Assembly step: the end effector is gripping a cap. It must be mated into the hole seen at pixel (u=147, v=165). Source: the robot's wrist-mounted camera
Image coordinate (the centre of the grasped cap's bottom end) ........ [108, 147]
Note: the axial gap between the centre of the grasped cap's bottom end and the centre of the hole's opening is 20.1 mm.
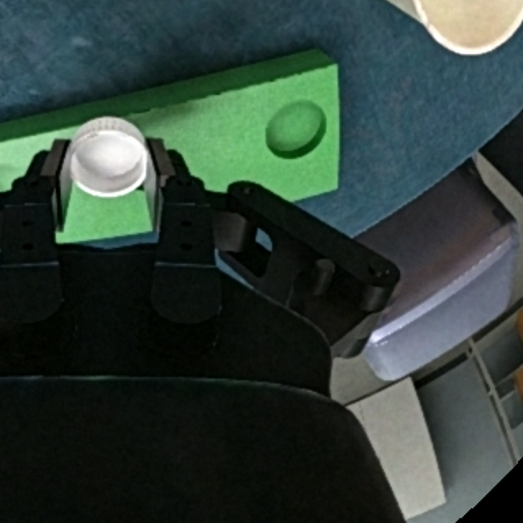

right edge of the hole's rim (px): [180, 167]
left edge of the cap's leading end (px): [71, 145]
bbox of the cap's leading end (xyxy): [72, 115, 144, 175]
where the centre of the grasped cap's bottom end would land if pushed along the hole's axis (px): [112, 124]
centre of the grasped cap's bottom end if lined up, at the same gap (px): [146, 190]
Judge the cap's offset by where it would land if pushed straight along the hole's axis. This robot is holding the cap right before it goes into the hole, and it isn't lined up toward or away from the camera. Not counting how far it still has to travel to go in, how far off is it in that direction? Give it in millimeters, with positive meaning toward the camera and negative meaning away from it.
+21.4 mm
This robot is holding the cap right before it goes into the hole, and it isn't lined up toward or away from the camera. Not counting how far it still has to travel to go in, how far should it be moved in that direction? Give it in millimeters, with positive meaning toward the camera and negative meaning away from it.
-21.4 mm
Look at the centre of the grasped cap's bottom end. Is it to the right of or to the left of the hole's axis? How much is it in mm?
left, 18.5 mm
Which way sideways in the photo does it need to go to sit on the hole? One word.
right
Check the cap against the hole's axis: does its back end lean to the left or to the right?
right
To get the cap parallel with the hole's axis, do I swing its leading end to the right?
yes
